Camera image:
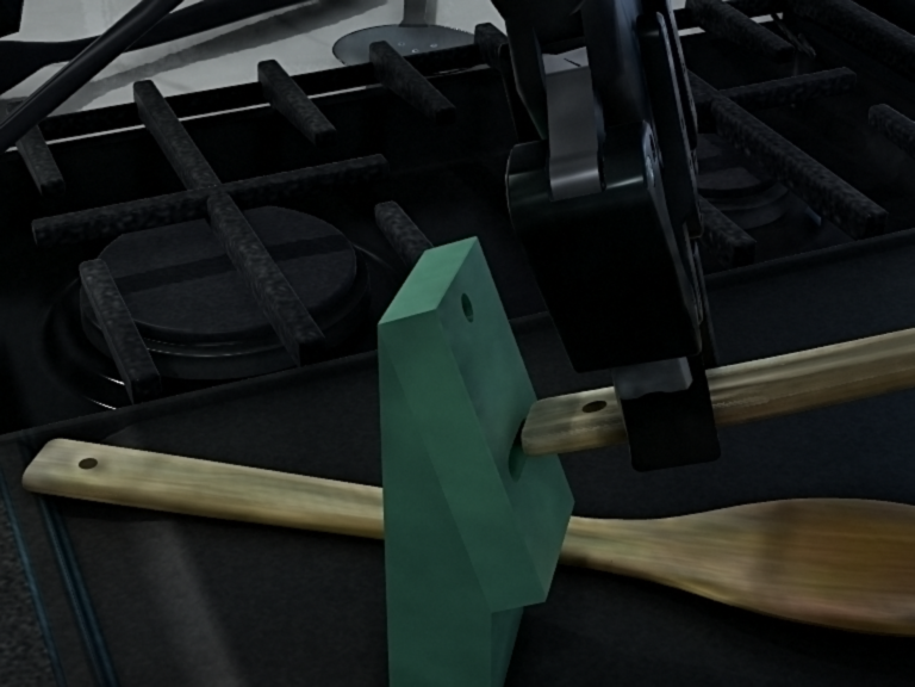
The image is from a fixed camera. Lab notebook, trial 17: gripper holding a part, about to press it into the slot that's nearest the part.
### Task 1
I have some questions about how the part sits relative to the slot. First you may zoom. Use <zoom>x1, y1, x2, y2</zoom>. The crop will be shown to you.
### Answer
<zoom>355, 50, 915, 610</zoom>
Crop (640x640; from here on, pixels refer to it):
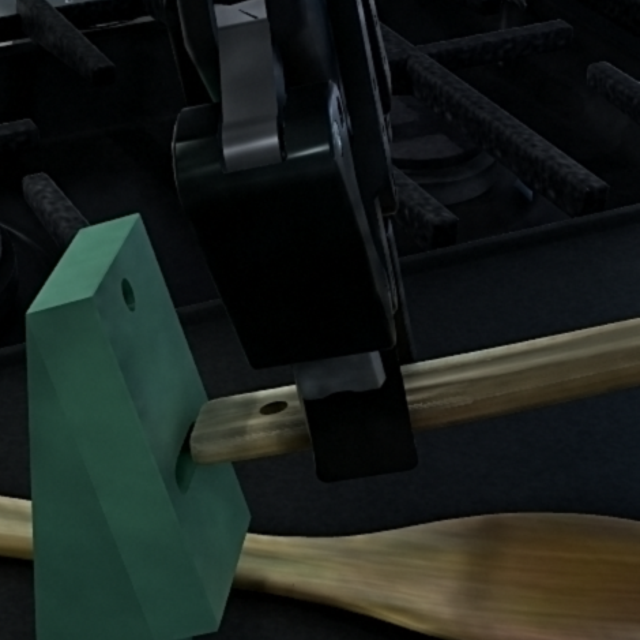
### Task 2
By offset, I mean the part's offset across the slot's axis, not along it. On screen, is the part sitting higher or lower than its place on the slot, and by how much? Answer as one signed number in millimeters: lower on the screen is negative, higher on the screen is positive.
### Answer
+4.3 mm
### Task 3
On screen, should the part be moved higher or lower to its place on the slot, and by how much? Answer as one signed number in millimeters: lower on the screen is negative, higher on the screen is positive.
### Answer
-4.3 mm
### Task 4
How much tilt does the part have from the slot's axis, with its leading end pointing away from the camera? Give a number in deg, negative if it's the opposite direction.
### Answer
-1
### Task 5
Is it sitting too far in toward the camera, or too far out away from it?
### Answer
Too far out away from it
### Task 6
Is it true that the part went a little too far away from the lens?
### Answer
Yes
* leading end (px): [198, 433]
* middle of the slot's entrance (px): [189, 456]
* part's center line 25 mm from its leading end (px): [308, 408]
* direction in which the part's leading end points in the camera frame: [-0.93, 0.23, 0.30]
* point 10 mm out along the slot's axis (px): [232, 446]
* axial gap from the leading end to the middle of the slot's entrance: 2.7 mm
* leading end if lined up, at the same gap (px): [200, 453]
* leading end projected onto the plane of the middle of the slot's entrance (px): [187, 436]
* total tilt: 1°
